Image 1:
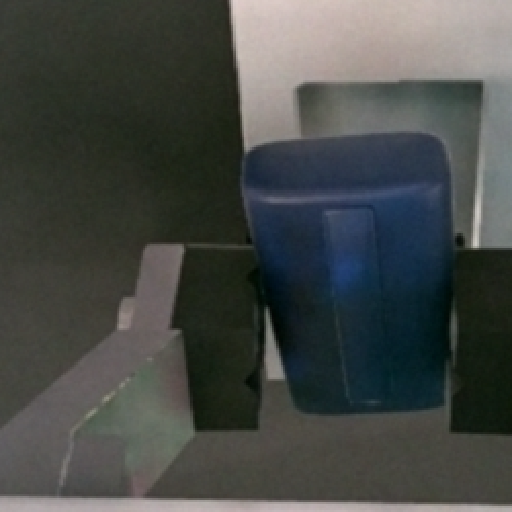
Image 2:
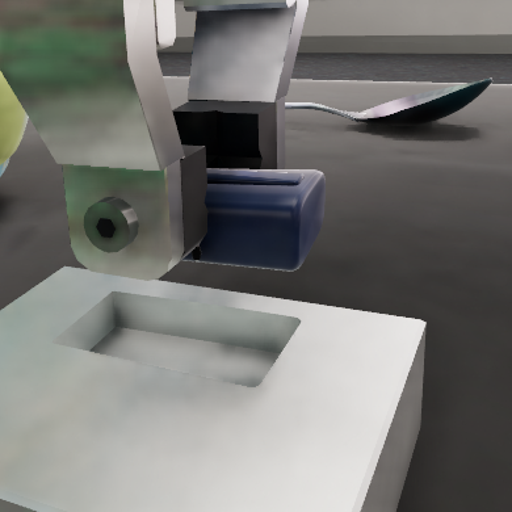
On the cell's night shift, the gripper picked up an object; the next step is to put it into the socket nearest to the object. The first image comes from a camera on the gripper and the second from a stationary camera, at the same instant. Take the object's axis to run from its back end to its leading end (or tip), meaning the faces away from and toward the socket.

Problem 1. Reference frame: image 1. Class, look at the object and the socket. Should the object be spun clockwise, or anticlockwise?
clockwise
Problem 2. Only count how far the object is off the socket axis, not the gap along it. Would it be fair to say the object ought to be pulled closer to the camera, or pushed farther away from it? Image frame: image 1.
pushed
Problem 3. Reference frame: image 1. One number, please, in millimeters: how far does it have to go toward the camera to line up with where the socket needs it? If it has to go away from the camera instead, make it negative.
-4 mm
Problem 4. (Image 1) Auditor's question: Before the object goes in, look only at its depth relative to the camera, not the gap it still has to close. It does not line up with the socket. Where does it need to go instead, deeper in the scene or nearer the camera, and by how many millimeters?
Deeper in the scene, 4 mm
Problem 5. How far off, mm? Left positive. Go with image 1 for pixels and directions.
5 mm
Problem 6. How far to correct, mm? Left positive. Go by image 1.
-5 mm
